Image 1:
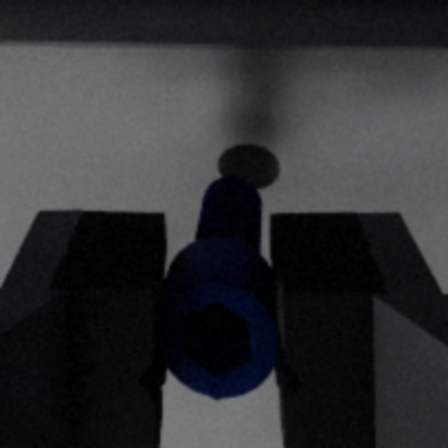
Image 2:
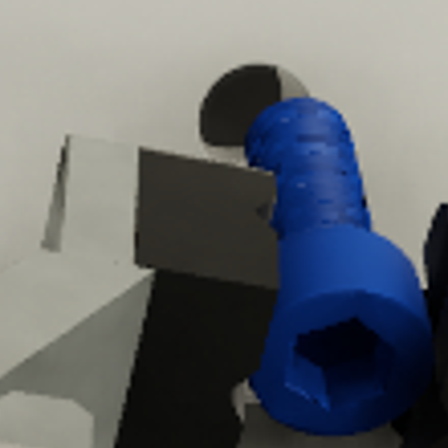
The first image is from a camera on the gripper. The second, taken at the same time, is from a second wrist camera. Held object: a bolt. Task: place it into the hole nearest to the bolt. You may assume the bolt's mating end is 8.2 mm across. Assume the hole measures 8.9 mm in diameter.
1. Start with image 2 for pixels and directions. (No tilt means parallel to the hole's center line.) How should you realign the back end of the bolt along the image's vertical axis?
Tilt it up
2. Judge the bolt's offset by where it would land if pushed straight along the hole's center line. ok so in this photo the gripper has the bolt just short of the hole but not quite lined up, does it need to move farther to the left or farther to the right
farther to the left
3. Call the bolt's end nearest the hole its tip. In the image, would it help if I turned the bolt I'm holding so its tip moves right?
No
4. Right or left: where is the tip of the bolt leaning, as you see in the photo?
right
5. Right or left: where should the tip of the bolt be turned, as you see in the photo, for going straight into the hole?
left
